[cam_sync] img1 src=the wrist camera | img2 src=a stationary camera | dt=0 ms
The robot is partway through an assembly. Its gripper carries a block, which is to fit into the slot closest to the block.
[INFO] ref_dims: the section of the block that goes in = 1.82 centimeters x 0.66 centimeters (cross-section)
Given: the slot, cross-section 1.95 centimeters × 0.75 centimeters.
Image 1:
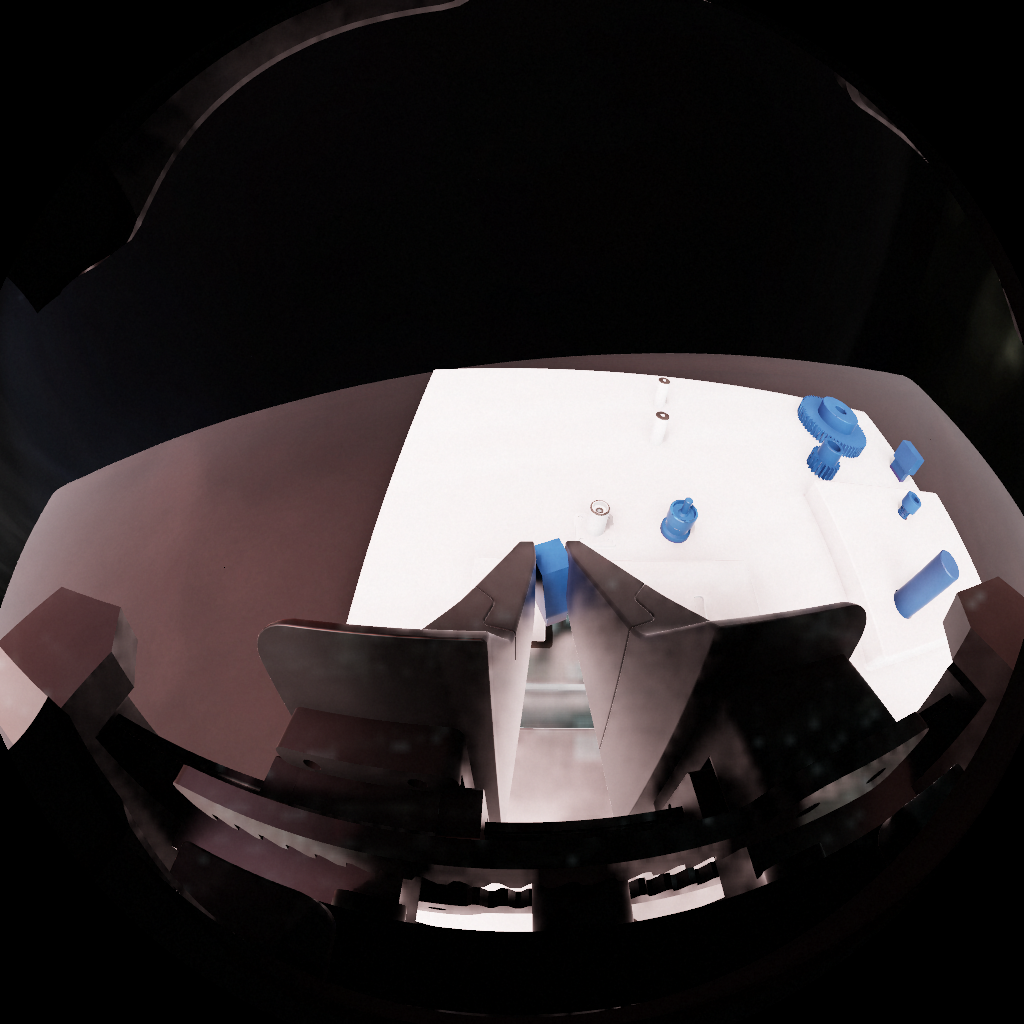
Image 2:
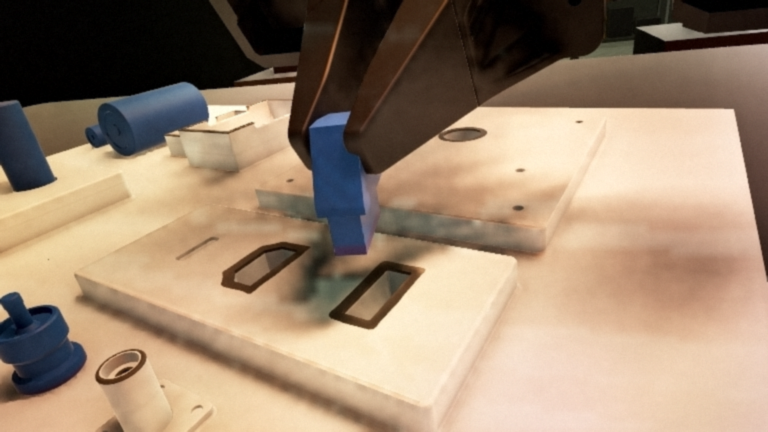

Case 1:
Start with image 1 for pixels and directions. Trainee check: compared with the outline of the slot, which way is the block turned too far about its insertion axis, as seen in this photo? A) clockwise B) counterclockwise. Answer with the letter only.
B
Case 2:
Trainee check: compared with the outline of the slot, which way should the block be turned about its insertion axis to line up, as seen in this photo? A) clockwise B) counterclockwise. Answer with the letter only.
A
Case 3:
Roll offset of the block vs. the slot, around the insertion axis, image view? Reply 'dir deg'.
ccw 23
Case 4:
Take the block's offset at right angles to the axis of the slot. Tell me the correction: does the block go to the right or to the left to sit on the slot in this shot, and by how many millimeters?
To the left, 3 millimeters
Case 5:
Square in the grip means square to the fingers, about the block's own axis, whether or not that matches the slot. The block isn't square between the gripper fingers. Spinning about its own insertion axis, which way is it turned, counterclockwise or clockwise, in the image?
counterclockwise
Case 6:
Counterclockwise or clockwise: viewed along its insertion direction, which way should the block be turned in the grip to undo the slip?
It should be turned clockwise in the grip.
